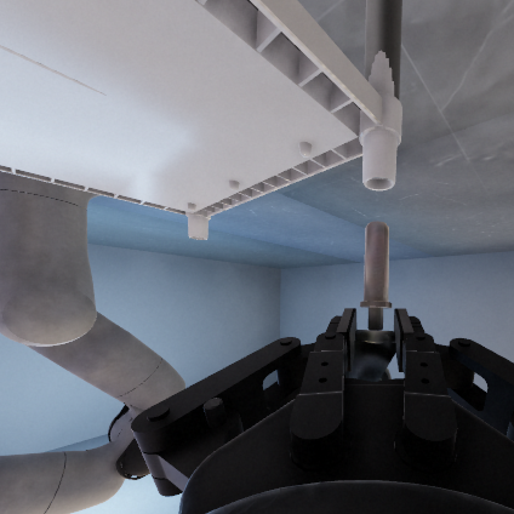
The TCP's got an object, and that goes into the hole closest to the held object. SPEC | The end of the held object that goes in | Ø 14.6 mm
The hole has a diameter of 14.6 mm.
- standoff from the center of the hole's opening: 26 mm
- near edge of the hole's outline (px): (379, 178)
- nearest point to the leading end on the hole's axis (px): (377, 226)
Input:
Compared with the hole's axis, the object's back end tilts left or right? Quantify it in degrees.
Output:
0.4° left
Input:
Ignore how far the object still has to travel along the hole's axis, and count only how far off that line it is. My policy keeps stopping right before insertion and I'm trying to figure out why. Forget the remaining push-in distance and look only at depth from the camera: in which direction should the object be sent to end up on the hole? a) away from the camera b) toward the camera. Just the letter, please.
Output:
a
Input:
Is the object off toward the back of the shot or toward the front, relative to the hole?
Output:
Toward the front
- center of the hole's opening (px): (378, 184)
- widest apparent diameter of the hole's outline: 25 px
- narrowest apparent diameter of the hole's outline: 11 px
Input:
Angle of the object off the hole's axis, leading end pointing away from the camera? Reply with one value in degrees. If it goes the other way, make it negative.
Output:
5.2
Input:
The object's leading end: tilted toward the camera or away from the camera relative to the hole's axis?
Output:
away
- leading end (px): (377, 224)
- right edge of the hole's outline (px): (391, 184)
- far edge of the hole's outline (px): (378, 189)
